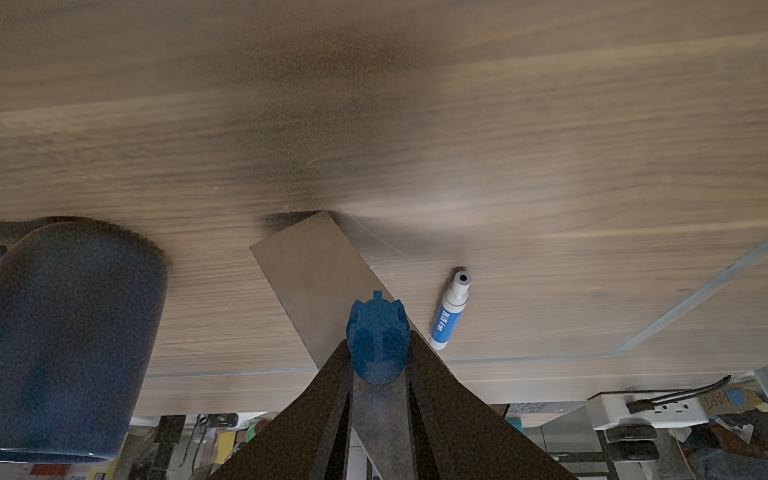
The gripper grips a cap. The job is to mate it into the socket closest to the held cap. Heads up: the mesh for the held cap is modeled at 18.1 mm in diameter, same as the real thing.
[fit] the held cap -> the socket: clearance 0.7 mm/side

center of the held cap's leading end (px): [378, 356]
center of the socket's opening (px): [379, 359]
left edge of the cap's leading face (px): [351, 356]
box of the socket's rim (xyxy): [354, 335, 404, 385]
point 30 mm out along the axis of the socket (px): [379, 331]
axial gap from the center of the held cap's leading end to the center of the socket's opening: 24.4 mm
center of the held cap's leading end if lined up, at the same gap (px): [379, 337]
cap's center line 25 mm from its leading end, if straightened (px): [378, 327]
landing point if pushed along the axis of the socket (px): [378, 376]
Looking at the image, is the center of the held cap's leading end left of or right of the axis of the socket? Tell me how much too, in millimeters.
left, 0.2 mm
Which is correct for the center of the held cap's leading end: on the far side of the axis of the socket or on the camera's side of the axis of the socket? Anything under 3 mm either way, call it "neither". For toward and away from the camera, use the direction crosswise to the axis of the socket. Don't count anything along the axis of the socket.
camera's side
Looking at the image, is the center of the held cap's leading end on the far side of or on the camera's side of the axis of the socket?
camera's side
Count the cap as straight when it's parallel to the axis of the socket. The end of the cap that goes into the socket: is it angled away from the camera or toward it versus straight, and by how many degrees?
Toward the camera, 4°
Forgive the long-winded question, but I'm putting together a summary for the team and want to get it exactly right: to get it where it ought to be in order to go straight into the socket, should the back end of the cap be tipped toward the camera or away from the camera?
Toward
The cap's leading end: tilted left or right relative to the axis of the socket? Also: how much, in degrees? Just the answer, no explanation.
0°
